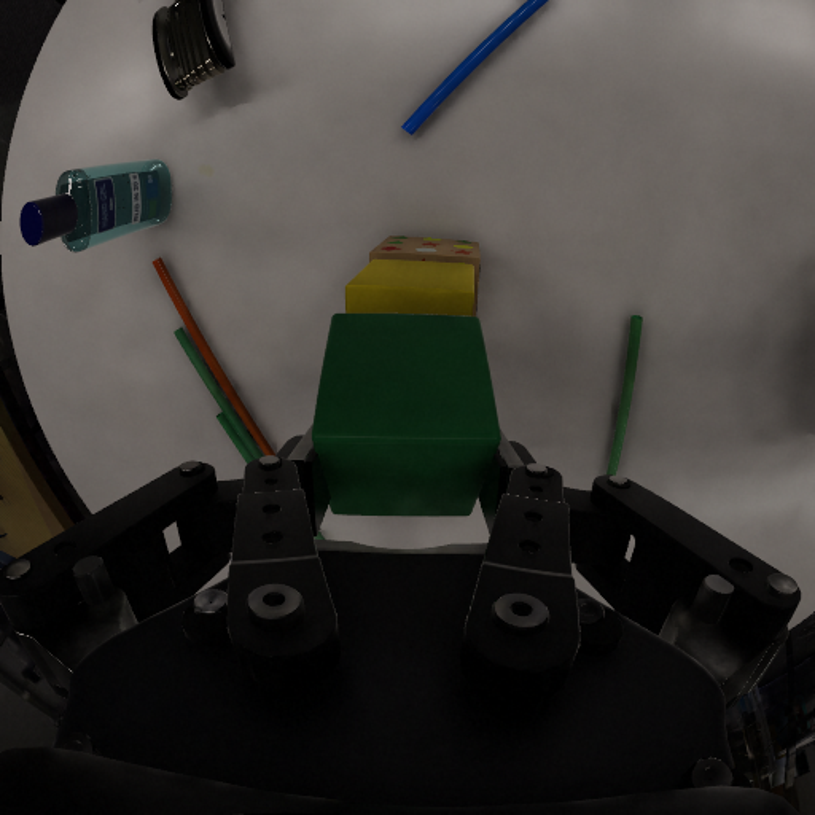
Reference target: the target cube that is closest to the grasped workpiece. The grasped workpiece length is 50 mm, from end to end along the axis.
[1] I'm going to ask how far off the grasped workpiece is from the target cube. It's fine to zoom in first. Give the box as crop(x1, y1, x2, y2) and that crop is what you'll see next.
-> crop(210, 250, 520, 560)
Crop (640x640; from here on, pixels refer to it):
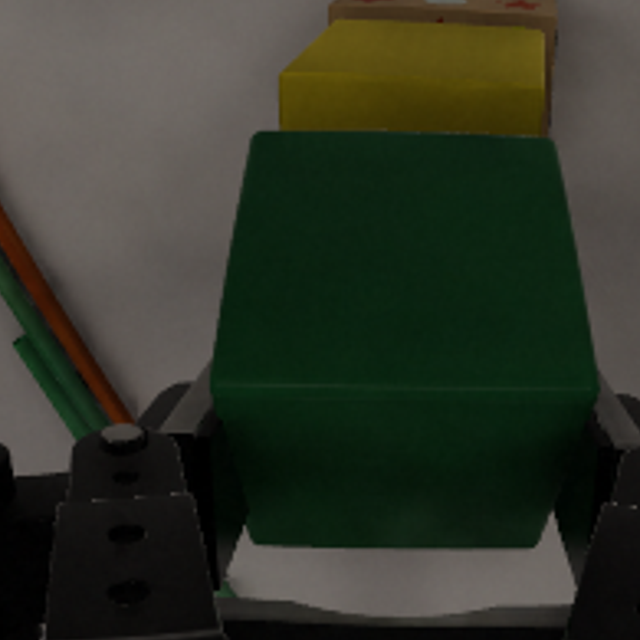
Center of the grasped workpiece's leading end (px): [399, 232]
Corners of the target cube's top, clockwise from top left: [274, 71], [545, 86], [524, 325], [285, 303]
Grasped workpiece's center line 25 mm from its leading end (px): [399, 345]
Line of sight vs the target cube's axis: 25 degrees
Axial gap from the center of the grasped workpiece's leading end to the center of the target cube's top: 13 mm
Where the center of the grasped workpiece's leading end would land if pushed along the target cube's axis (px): [409, 203]
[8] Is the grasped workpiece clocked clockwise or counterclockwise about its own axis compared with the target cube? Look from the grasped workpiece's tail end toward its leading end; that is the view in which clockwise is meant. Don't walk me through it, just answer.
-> Clockwise
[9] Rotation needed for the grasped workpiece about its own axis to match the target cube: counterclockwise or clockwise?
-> Counterclockwise
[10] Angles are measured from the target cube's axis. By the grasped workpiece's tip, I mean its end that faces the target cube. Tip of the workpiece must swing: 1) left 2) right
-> 2
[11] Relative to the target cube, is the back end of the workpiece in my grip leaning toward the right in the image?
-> Yes
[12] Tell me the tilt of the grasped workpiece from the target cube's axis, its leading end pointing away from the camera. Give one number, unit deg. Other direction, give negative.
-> -17
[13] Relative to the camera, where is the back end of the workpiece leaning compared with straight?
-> Away from the camera
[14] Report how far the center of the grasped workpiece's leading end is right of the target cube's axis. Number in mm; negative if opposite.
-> +1
